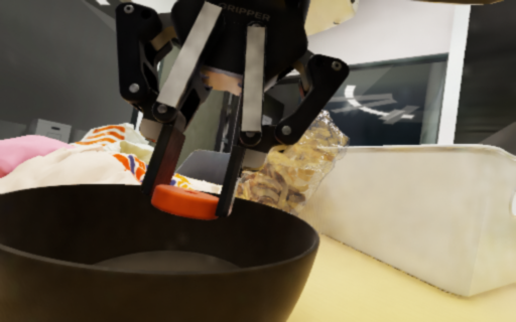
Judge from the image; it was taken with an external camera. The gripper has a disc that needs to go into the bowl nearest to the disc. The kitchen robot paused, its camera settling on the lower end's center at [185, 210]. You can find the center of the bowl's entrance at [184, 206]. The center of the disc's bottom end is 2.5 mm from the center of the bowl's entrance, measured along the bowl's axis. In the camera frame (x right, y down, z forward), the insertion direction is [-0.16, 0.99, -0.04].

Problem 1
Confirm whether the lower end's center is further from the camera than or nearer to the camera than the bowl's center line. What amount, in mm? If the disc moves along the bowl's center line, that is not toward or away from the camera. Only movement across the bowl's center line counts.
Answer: Hard to tell from this view: somewhere between 23.0 mm nearer and 10.0 mm nearer. A closer look or another angle would help.
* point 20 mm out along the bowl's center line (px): [189, 175]

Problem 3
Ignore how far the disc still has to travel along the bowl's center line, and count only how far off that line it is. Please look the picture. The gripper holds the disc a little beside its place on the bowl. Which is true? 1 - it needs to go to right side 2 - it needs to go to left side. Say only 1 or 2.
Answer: 2
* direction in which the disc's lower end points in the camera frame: [-0.26, 0.96, -0.11]
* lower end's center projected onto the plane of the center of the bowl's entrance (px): [185, 215]
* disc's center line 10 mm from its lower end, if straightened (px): [189, 192]

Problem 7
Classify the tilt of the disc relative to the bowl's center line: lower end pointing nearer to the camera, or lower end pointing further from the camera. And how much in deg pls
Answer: nearer, 2.3°

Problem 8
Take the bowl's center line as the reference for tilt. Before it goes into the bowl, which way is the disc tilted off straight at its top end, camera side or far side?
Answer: Far side
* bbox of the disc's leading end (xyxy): [150, 201, 218, 220]

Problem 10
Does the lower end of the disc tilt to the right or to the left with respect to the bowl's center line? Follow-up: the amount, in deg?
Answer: left, 6.6°

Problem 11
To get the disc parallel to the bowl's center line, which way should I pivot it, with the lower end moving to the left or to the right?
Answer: right
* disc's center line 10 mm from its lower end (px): [191, 192]
